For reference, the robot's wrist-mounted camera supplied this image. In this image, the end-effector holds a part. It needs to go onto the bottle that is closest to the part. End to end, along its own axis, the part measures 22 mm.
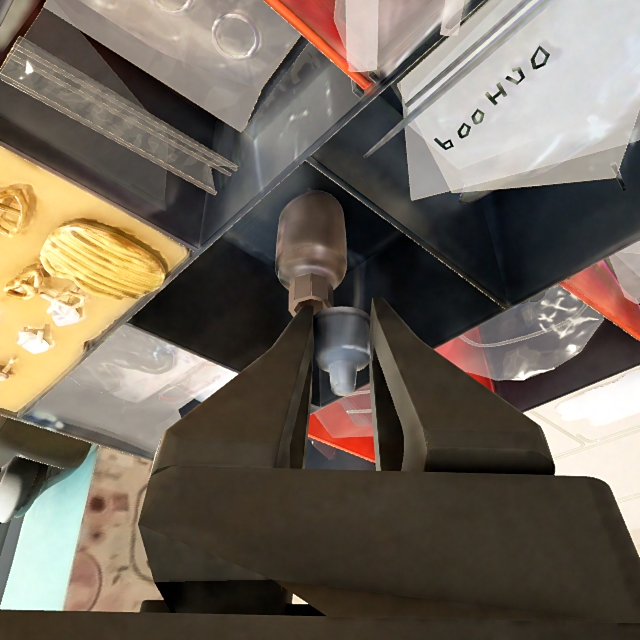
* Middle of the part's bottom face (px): (340, 321)
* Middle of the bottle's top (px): (311, 309)
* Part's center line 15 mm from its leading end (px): (342, 368)
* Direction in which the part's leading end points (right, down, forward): [-0.01, -0.86, 0.50]
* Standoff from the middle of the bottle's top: 3.2 mm
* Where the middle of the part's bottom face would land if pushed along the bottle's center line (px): (340, 312)
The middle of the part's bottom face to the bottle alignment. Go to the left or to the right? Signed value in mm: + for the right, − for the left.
-8.2
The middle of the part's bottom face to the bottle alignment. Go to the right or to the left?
Left
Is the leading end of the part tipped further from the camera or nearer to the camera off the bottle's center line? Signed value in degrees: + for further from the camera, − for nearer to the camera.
-7
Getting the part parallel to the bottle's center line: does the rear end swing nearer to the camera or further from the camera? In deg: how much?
7° nearer
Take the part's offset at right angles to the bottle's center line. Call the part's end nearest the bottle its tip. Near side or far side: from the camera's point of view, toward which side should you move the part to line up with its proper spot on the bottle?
Near side
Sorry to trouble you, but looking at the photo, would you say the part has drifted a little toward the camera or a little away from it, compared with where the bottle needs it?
away
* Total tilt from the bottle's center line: 7°
